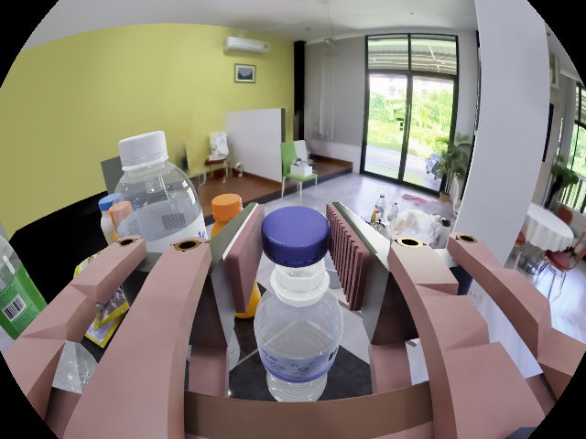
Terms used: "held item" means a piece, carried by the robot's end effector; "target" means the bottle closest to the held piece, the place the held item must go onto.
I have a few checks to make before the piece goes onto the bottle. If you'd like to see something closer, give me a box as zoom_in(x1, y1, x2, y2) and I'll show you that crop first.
zoom_in(230, 220, 340, 330)
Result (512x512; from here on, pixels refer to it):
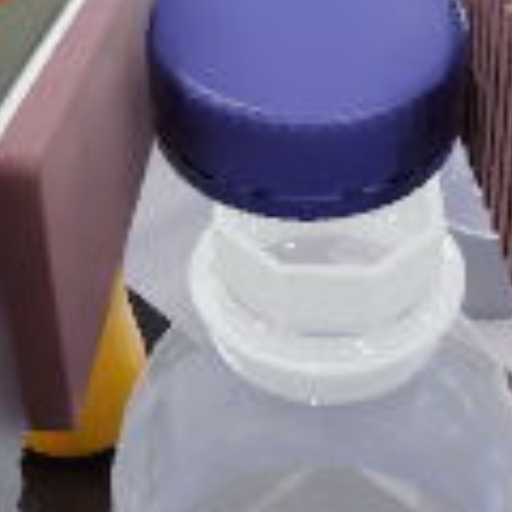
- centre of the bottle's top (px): [329, 197]
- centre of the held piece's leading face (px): [306, 106]
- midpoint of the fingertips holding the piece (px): [305, 12]
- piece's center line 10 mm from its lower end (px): [306, 27]
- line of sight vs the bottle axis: 51°
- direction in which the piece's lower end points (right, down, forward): [0.01, 0.81, 0.58]
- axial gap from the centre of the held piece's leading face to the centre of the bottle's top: 12 mm
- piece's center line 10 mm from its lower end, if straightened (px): [306, 20]
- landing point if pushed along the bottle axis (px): [305, 196]
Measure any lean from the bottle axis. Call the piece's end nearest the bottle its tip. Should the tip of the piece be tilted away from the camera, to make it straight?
No
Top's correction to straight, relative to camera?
7° away from the camera.
